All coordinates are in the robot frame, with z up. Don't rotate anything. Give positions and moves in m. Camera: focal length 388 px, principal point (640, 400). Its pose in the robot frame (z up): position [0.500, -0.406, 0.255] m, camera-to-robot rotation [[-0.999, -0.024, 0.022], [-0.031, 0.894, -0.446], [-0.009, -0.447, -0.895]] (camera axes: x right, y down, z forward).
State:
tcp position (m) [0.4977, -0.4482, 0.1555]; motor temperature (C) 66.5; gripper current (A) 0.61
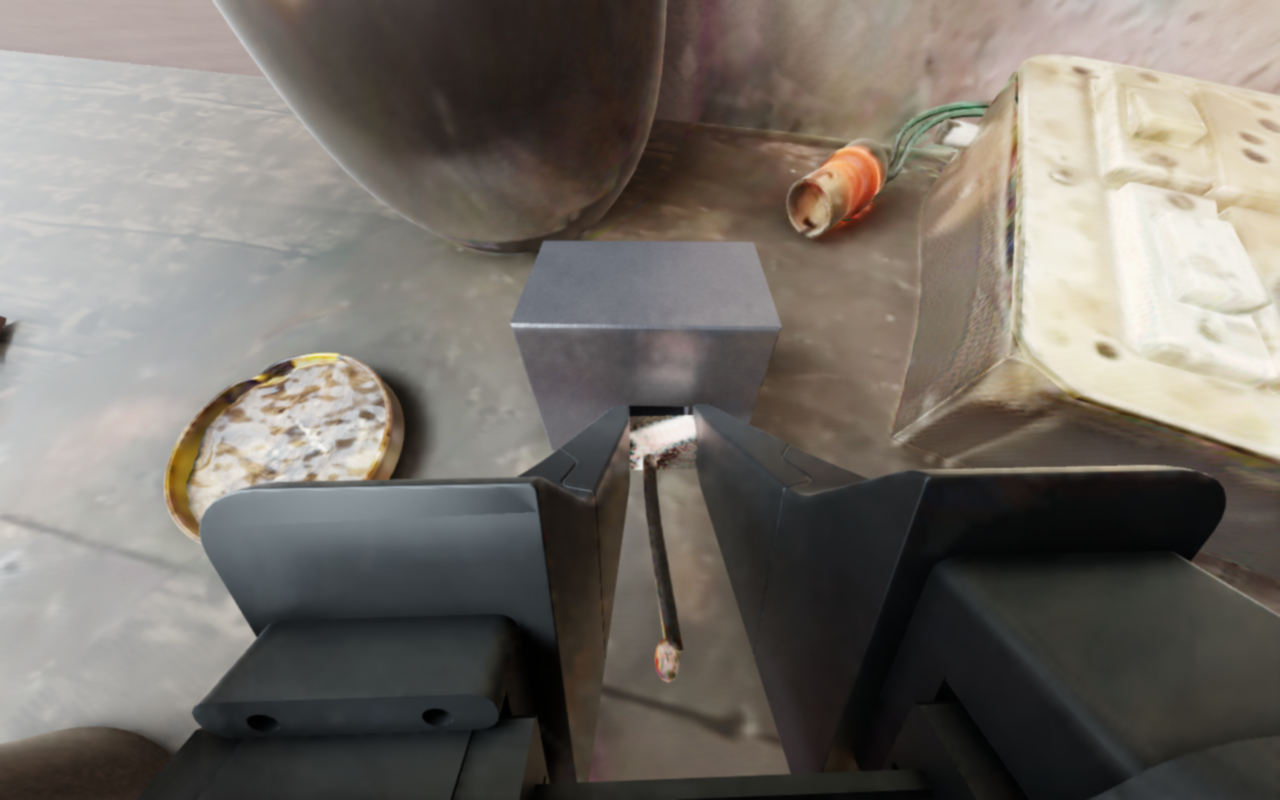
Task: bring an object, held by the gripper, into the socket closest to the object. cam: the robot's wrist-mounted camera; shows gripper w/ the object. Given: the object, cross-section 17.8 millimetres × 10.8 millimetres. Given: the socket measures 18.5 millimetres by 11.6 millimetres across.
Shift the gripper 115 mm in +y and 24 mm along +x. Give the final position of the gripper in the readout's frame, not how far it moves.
[0.5217, -0.3332, 0.1555]
